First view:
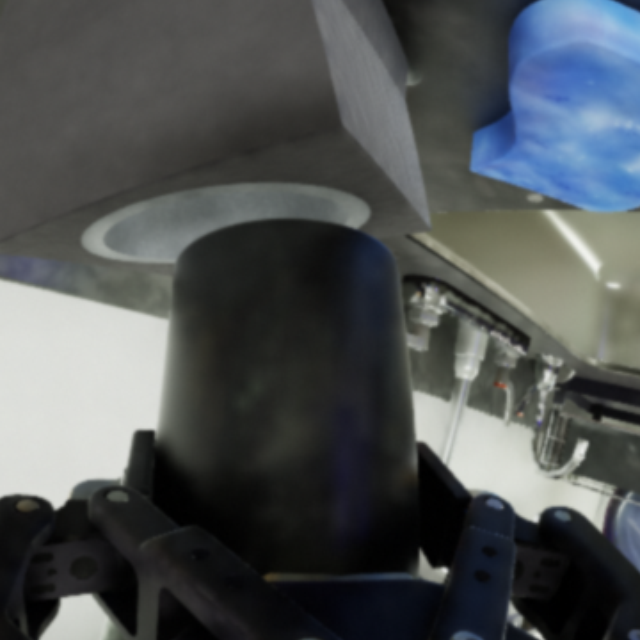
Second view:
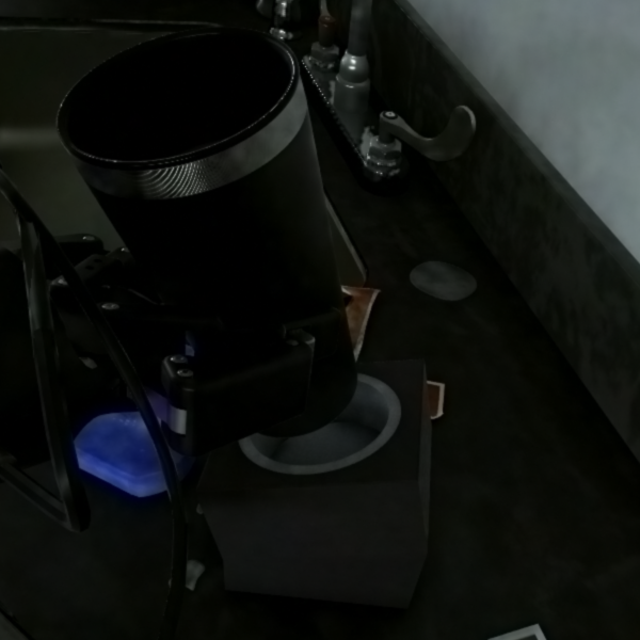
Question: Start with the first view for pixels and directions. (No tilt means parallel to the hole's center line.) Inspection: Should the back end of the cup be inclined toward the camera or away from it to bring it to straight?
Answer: The back end should be inclined 14° away from the camera.
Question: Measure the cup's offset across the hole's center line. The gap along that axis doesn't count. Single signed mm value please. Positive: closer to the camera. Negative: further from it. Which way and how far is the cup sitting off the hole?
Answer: -6.0
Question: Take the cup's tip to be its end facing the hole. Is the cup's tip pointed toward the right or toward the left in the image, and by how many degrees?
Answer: Toward the right, 6°
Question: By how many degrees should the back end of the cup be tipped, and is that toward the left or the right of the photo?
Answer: 6°, toward the right.
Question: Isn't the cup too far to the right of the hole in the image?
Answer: Yes
